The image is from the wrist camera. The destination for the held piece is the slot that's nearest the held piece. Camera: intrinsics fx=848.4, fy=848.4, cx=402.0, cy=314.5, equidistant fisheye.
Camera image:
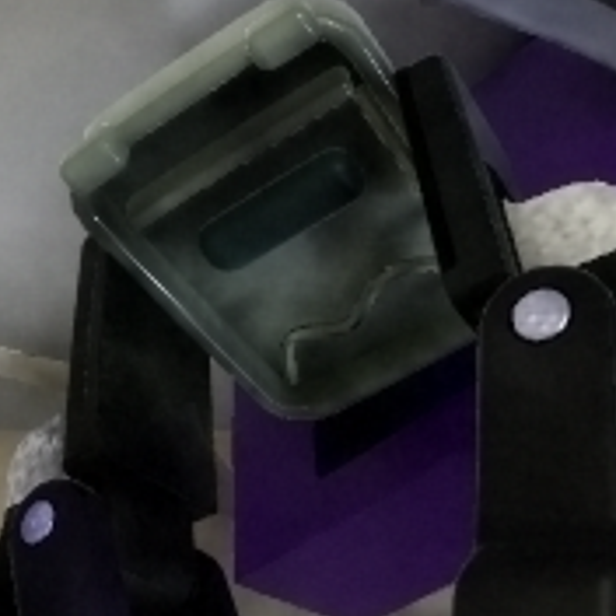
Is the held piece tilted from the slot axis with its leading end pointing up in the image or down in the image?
down
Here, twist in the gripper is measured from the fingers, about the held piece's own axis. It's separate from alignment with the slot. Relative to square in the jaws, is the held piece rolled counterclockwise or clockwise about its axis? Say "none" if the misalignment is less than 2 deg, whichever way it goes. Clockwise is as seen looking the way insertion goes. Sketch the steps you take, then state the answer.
Across its leading end, its midline runs from [315, 403] to [503, 301]
Square in the fingers, that would run from [314, 395] to [506, 308]
So it's rolled about 6° counterclockwise
Answer: counterclockwise
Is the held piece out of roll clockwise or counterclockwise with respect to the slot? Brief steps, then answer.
Across its leading end, its midline runs from [315, 403] to [503, 301]
Matched to the slot, that would run from [314, 395] to [506, 308]
So it's rolled about 6° counterclockwise
Answer: counterclockwise
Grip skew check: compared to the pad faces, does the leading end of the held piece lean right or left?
right
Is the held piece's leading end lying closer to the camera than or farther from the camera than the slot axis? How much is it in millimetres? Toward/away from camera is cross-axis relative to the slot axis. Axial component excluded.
farther, 1.8 mm
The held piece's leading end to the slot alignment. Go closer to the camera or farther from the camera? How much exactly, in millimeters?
closer, 1.8 mm
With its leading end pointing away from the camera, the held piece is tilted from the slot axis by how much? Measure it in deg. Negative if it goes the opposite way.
3
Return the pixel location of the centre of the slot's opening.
[414, 385]
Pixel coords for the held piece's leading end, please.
[407, 353]
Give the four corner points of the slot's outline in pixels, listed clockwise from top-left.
[312, 421], [519, 281], [539, 340], [316, 481]
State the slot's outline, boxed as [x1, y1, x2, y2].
[312, 281, 539, 481]
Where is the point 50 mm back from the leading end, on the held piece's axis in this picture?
[212, 104]
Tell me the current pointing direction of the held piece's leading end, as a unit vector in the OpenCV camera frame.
[0.48, 0.63, 0.61]
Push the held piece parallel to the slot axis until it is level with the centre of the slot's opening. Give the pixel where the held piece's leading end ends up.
[420, 363]
